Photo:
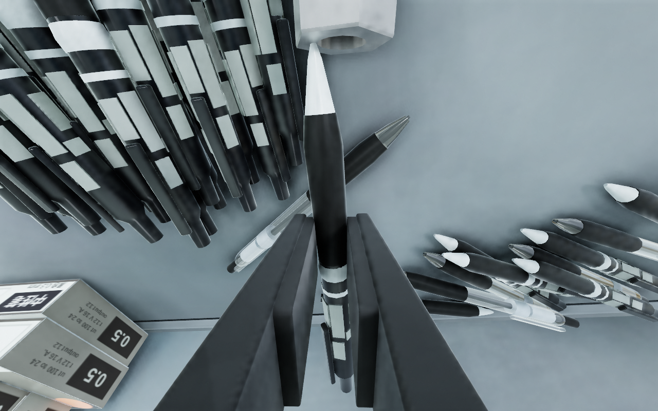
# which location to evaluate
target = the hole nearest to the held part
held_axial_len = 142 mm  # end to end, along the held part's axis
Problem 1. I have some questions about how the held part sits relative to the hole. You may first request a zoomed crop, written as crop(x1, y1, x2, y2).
crop(200, 0, 400, 200)
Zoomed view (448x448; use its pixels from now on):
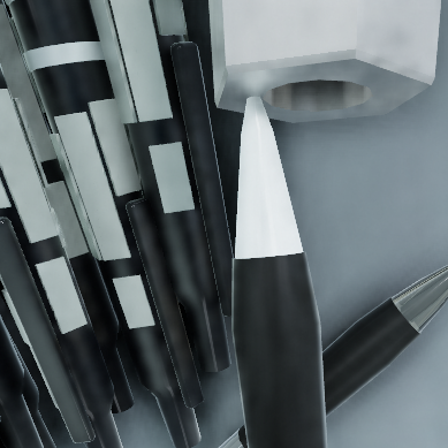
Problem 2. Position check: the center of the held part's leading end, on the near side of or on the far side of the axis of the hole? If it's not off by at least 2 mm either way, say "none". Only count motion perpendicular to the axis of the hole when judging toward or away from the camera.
Near side
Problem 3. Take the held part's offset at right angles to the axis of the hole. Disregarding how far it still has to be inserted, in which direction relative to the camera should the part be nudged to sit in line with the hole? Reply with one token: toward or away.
away
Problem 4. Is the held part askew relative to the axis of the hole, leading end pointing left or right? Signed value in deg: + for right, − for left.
-4
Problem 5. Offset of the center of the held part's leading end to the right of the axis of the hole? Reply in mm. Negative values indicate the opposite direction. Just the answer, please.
-6.7
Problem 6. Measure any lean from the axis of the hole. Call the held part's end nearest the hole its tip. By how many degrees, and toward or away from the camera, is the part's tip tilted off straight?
2 degrees, toward the camera.
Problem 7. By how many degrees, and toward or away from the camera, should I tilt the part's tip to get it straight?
2 degrees, away from the camera.
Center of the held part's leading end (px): (253, 98)
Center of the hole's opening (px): (317, 97)
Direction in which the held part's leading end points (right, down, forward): [-0.09, -0.90, -0.42]
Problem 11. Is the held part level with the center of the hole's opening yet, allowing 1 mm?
Yes
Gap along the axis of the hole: 0.6 mm
